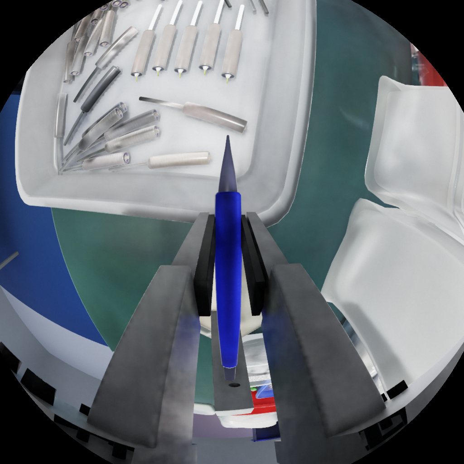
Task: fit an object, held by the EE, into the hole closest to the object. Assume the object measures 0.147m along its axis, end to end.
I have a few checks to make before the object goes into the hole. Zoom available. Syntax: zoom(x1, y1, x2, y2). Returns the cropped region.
zoom(180, 310, 280, 410)
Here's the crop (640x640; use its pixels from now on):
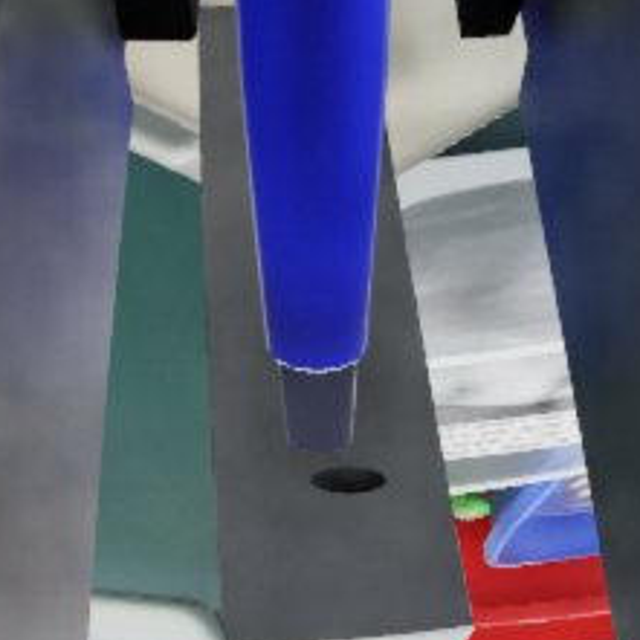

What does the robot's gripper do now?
Swing the object's back end 14 degrees to the near side, pivoting on its leading end. Shift the object 3.3 mm right. Then slide it straight in.
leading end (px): (319, 451)
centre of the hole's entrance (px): (348, 480)
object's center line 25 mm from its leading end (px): (317, 323)
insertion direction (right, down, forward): [0.00, 0.91, 0.41]
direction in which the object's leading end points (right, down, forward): [0.00, 0.98, 0.18]
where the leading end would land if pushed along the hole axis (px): (320, 476)
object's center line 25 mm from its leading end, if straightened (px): (317, 374)
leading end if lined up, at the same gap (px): (349, 455)
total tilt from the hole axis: 14 degrees
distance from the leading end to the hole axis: 3.4 mm
